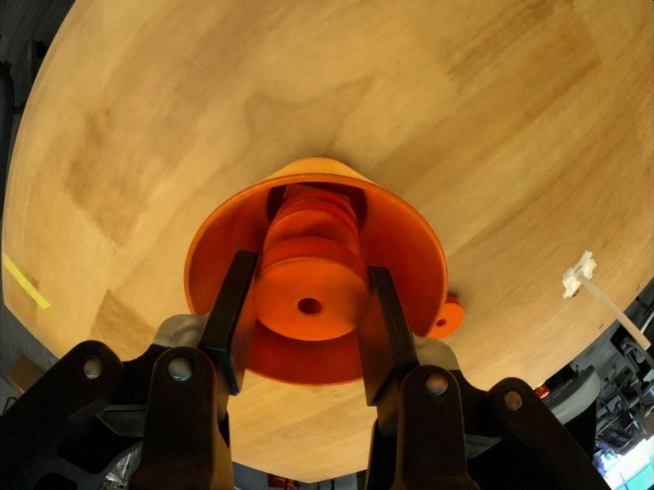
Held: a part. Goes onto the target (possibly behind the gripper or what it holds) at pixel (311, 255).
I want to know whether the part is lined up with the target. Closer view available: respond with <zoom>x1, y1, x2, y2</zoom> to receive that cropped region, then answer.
<zoom>230, 170, 420, 360</zoom>
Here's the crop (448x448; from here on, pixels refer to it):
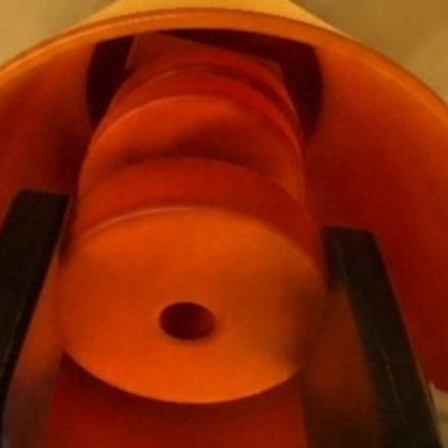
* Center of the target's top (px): x=192, y=203
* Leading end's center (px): x=189, y=267
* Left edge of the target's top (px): x=76, y=197
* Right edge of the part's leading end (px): x=324, y=272
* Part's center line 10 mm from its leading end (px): x=186, y=322
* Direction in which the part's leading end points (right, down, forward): [0.00, -0.59, 0.81]
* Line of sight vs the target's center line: 30 deg
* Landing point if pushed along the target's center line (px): x=192, y=202
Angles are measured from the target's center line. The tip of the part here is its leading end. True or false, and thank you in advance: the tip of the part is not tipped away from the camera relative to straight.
True
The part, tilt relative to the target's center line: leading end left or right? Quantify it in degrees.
1 deg right
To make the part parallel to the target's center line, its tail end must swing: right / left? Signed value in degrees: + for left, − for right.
-1
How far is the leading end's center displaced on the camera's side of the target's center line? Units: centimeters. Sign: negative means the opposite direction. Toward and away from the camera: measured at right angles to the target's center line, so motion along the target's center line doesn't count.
0.01
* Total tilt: 8 deg
